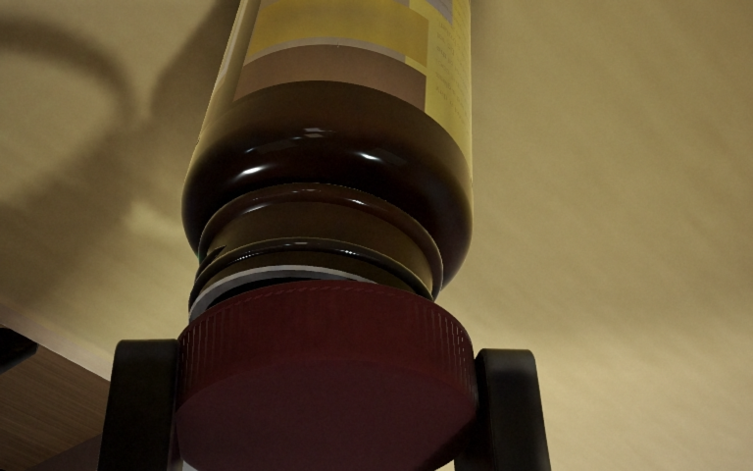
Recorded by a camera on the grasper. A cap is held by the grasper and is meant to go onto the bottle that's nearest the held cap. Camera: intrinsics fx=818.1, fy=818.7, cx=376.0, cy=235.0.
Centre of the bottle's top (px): [310, 345]
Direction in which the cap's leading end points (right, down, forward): [-0.06, -0.78, 0.62]
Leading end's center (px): [324, 365]
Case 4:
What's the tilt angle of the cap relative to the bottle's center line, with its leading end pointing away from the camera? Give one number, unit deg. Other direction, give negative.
-1.2
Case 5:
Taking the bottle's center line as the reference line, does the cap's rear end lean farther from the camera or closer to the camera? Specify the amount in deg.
Farther, 1.2°
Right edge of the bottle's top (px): [432, 361]
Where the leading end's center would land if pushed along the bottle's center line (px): [327, 339]
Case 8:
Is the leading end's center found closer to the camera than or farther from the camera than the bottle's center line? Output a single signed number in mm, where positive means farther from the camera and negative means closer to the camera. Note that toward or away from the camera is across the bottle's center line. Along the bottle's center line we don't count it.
-2.1
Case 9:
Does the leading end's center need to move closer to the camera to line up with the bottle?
No
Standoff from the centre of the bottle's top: 4.3 mm
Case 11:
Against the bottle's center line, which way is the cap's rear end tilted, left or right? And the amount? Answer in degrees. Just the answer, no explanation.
Right, 7.4°
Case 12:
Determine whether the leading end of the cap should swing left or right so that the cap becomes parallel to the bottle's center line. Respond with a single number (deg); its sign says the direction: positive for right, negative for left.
+7.4
